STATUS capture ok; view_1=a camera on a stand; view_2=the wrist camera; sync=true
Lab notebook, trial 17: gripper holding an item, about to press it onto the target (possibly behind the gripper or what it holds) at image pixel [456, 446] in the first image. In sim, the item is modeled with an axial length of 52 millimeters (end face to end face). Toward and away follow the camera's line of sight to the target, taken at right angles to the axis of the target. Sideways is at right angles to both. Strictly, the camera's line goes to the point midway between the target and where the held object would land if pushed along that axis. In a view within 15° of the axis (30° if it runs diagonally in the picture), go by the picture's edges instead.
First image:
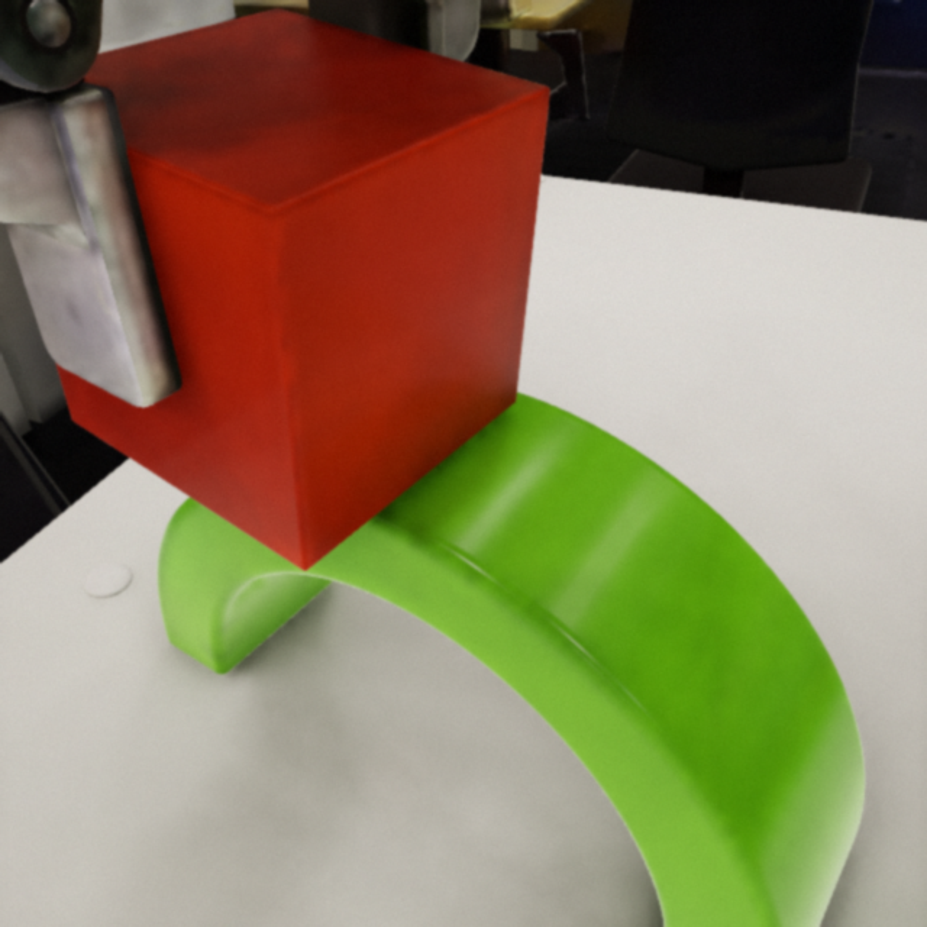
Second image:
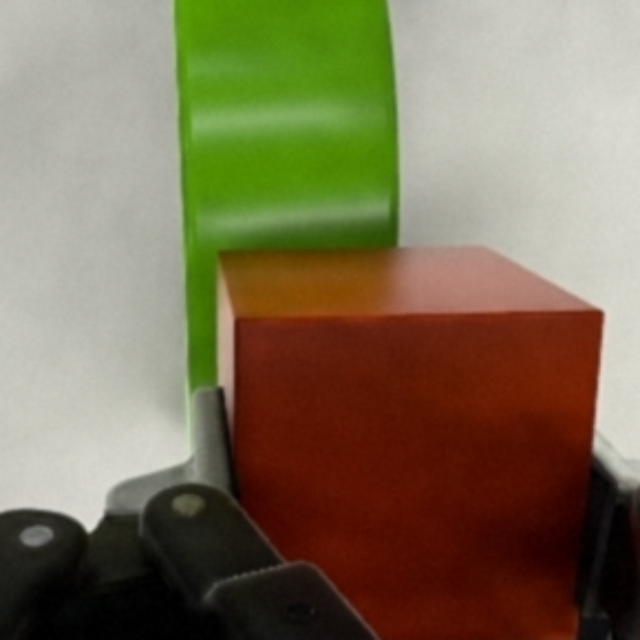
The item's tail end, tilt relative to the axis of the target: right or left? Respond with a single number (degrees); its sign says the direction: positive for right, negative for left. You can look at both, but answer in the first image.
5
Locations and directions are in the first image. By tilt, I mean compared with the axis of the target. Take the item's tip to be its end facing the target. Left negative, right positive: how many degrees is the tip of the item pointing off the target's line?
-5°
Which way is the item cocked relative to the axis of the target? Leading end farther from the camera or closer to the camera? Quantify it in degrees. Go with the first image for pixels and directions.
4° farther
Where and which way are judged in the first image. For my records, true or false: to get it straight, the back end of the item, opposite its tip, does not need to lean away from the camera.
False
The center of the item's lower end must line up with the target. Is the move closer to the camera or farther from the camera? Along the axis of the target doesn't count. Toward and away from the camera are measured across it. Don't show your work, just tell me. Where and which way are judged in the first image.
Closer
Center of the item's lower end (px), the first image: (302, 411)
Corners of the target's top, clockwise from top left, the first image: (313, 487), (466, 370), (585, 410), (443, 546)
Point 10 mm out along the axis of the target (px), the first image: (453, 394)
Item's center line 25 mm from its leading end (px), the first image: (292, 273)
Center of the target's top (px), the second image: (292, 257)
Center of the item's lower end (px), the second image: (349, 377)
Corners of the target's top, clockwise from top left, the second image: (182, 197), (401, 189), (397, 313), (187, 323)
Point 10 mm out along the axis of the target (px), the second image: (299, 273)
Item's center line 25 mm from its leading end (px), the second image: (375, 422)
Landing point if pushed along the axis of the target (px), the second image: (344, 367)
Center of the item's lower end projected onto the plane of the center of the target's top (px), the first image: (306, 433)
